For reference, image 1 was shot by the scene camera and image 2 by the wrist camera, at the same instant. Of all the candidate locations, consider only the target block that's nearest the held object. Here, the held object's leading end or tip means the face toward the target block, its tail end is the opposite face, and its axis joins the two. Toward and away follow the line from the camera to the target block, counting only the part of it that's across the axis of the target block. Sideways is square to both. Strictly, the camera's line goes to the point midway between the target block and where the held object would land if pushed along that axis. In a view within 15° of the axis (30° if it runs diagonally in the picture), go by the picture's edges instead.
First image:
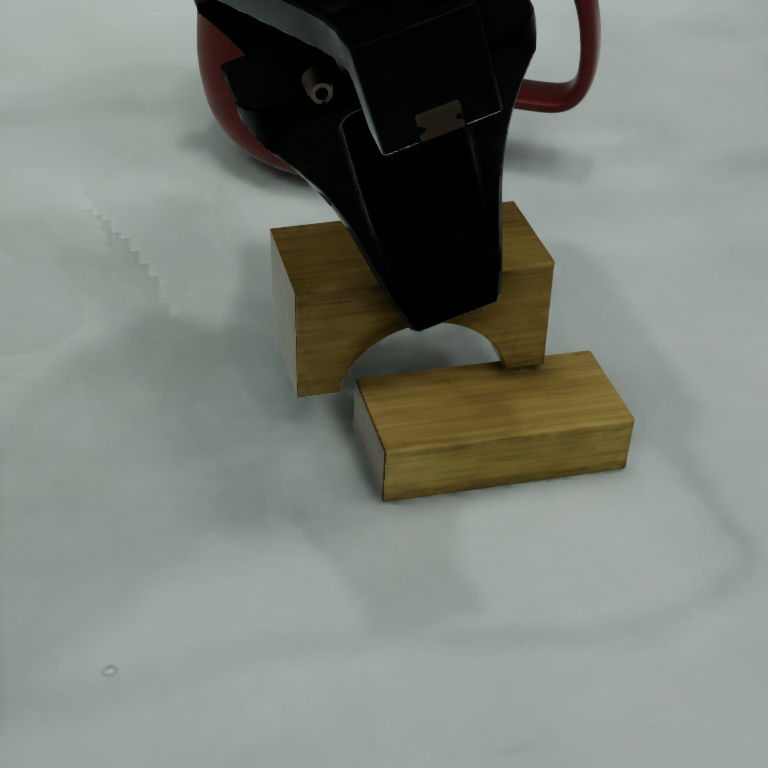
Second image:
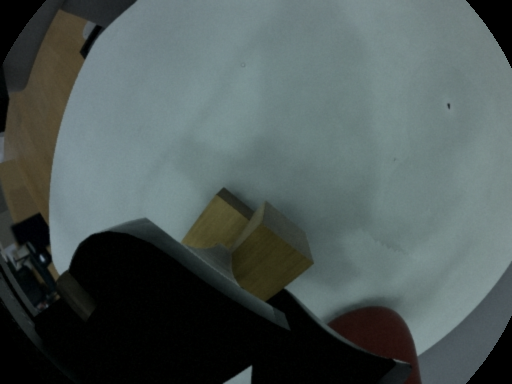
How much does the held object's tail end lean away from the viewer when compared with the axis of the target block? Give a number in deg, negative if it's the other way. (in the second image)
-1

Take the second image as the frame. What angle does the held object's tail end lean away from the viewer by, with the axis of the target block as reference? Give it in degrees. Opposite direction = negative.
-1

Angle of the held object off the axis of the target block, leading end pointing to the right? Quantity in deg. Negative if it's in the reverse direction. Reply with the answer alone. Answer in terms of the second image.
-1

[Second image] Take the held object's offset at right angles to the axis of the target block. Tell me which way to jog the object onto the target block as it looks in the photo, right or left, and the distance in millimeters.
Left, 25.3 millimeters

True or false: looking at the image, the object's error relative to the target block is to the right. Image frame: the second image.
True

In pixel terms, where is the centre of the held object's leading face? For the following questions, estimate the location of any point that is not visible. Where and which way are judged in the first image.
(406, 345)

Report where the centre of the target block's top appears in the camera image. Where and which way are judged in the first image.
(493, 397)

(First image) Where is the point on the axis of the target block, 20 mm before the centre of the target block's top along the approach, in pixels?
(502, 324)

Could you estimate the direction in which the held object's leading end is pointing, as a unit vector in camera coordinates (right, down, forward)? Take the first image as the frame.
[-0.02, 0.80, 0.60]

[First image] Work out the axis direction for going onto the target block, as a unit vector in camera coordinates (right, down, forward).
[-0.04, 0.80, 0.60]

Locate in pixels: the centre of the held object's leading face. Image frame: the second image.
(252, 252)

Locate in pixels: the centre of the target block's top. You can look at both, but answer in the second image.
(208, 243)

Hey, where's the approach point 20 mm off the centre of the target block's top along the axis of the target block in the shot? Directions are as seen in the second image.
(195, 263)

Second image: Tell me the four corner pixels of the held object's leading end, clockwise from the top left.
(265, 199), (306, 233), (241, 290), (205, 265)

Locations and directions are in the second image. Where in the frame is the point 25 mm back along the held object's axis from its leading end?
(245, 281)

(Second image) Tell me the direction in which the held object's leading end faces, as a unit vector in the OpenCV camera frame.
[0.10, -0.27, 0.96]

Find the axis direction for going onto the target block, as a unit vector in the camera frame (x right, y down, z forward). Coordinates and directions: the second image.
[0.12, -0.29, 0.95]

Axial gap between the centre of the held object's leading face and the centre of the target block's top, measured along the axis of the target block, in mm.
0.9 mm

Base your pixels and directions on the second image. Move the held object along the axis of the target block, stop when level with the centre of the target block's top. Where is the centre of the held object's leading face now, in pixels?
(252, 251)

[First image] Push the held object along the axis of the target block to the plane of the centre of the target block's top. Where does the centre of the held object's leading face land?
(406, 348)

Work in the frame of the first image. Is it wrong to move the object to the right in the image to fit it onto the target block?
No

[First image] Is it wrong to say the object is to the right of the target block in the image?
Yes
